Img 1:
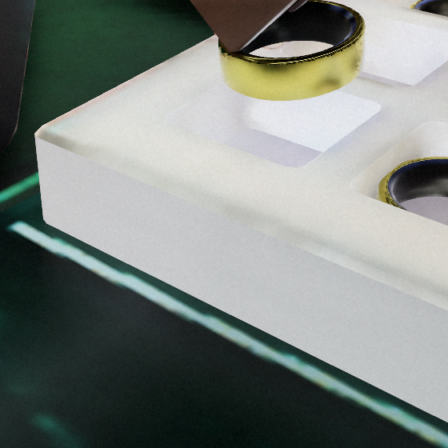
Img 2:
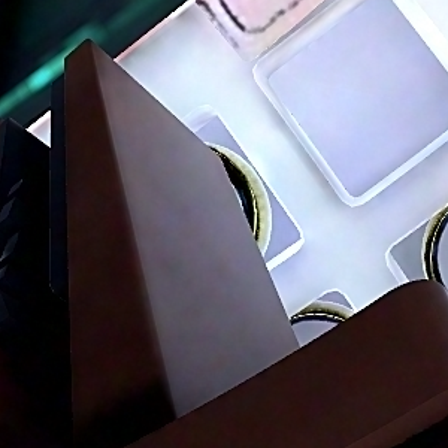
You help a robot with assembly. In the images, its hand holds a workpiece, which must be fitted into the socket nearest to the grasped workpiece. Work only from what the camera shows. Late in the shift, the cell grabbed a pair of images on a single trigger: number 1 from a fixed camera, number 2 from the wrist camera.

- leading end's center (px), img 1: (291,68)
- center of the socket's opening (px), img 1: (272,112)
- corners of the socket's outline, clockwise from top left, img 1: (159,119), (251,66), (384,105), (297,169)
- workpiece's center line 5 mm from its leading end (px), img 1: (290,40)
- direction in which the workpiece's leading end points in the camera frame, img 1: [0.17, 0.76, 0.63]
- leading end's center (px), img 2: (197,219)
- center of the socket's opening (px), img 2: (188,220)
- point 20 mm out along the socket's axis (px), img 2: (153,230)
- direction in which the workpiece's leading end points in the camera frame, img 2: [0.46, 0.07, 0.89]
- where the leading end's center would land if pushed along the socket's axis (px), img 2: (207,216)
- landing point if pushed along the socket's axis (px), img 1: (287,108)

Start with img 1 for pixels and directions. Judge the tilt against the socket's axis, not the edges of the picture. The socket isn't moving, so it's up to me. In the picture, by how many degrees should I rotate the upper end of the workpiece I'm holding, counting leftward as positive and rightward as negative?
-7°

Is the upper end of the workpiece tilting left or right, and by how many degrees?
Left, 7 degrees

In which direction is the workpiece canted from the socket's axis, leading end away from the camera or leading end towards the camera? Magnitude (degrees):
3° away

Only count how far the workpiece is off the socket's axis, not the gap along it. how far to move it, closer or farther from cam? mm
closer, 1.8 mm

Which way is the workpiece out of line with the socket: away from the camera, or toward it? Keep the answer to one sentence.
It is out of line away from the camera.

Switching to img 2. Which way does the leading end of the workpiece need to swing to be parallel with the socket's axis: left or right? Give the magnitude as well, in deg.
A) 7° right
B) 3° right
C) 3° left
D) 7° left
D

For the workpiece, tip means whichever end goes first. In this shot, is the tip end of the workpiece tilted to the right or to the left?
It's tilted to the right.
